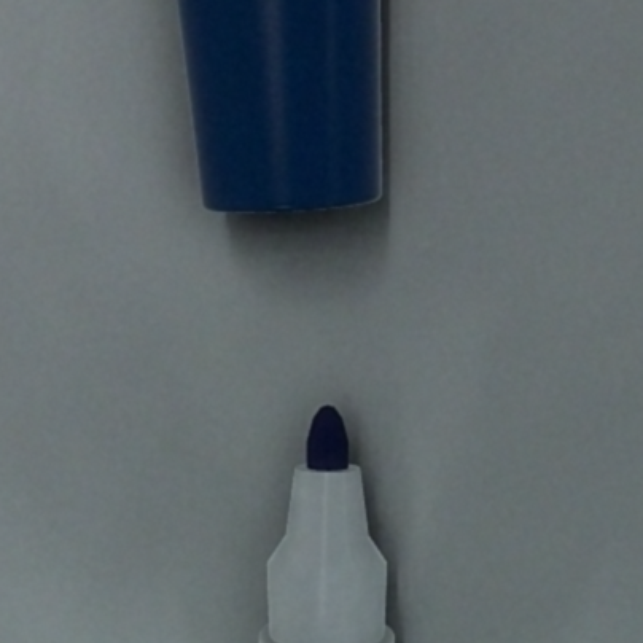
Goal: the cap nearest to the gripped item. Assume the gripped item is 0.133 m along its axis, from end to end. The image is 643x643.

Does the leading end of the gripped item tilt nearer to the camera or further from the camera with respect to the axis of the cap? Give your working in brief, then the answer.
Leading end at x=327, y=404
20 mm back along its center line: x=326, y=598
If it were straight, that would be at x=336, y=586
The difference has a component of 13.9 px nearer to the camera
At about 4.02 px/mm, that's 13.9 / 4.02 = 3.5 mm
Its rear end leans asin(3.5 / 20) = 10° that way, so its leading end points further from the camera
Final answer: Further

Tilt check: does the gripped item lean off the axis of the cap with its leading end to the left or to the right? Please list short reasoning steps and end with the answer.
Leading end at x=327, y=404
20 mm back along its center line: x=326, y=598
If it were straight, that would be at x=336, y=586
The difference has a component of 10.1 px to the left
At about 8.74 px/mm, that's 10.1 / 8.74 = 1.2 mm
Its rear end leans asin(1.2 / 20) = 3° that way, so its leading end points to the right
Final answer: Right
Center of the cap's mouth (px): x=292, y=203
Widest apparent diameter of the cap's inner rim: 152 px
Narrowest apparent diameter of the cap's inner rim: 13 px
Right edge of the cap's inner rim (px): x=368, y=199
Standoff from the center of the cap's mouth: 16.6 mm
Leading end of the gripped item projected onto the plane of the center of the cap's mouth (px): x=318, y=205
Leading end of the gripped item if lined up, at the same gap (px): x=304, y=398
